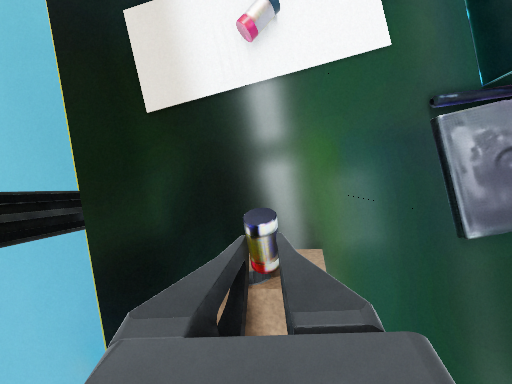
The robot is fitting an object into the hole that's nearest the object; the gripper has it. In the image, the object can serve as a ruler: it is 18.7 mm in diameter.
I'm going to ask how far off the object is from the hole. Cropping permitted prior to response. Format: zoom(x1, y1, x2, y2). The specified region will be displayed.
zoom(200, 190, 320, 310)
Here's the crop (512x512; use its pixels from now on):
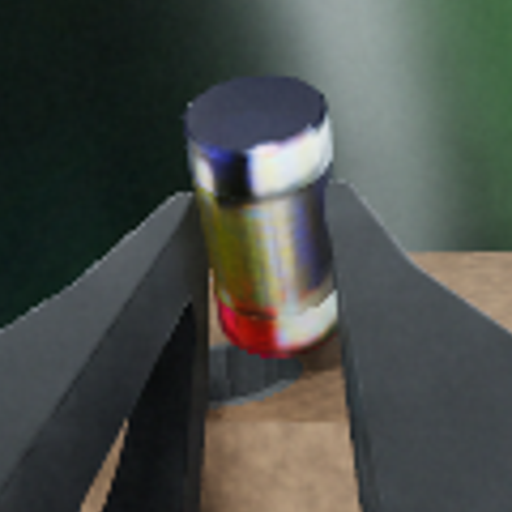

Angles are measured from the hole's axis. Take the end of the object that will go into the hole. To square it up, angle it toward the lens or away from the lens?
Toward the lens

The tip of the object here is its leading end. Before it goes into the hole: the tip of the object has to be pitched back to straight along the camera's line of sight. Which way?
Toward the lens

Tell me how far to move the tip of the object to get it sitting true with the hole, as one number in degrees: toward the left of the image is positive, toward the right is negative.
4°

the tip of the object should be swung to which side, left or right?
left

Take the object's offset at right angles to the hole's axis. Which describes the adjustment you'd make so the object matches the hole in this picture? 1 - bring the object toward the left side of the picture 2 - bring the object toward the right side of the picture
1
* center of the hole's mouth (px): (219,372)
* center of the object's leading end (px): (283,310)
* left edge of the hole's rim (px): (150,379)
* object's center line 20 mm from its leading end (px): (266,197)
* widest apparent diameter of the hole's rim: 138 px
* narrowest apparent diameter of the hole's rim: 52 px
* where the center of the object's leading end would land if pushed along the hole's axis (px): (288,365)
